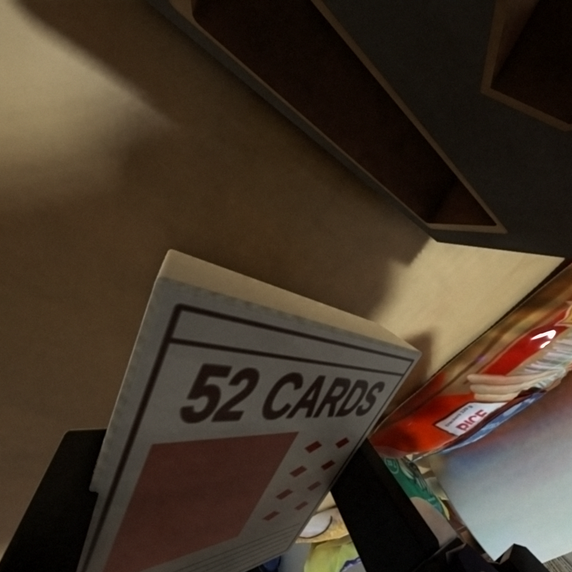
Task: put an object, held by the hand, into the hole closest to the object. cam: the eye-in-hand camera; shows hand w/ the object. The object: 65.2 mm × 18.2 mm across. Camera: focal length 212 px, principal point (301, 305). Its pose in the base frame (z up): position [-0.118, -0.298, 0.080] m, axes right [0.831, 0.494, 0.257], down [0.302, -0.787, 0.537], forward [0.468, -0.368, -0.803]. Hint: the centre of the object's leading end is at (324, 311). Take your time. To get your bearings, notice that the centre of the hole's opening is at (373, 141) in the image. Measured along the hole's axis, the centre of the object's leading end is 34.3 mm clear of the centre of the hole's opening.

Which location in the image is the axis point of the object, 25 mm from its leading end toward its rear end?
(279, 395)

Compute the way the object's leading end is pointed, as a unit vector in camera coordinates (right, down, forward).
[0.44, -0.87, -0.21]

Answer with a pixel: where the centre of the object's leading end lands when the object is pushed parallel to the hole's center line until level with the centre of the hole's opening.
(400, 163)

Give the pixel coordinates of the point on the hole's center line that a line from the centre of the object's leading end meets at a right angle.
(296, 300)

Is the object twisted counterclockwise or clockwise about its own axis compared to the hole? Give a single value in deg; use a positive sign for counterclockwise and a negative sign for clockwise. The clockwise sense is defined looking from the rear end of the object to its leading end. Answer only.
-6

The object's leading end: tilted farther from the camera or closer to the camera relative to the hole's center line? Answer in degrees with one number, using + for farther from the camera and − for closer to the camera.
-1

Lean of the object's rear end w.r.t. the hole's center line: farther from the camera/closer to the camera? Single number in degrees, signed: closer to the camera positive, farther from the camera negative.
-1

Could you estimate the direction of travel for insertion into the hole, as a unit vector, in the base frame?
[0.00, 0.98, -0.20]

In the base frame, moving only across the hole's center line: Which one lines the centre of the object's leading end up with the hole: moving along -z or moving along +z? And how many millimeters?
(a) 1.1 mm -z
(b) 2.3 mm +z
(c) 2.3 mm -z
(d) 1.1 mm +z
a

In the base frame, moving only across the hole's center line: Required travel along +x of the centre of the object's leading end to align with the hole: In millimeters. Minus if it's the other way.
-7.2

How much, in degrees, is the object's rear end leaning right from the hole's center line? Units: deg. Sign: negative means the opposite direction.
0

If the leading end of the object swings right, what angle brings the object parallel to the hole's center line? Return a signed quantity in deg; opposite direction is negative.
0

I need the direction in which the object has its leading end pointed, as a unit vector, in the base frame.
[0.00, 0.98, -0.19]

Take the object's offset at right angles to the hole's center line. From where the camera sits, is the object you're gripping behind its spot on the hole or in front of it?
Behind

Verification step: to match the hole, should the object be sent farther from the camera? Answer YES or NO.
NO

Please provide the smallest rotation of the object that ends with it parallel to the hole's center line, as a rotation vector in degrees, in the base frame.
[-1, 0, 0]
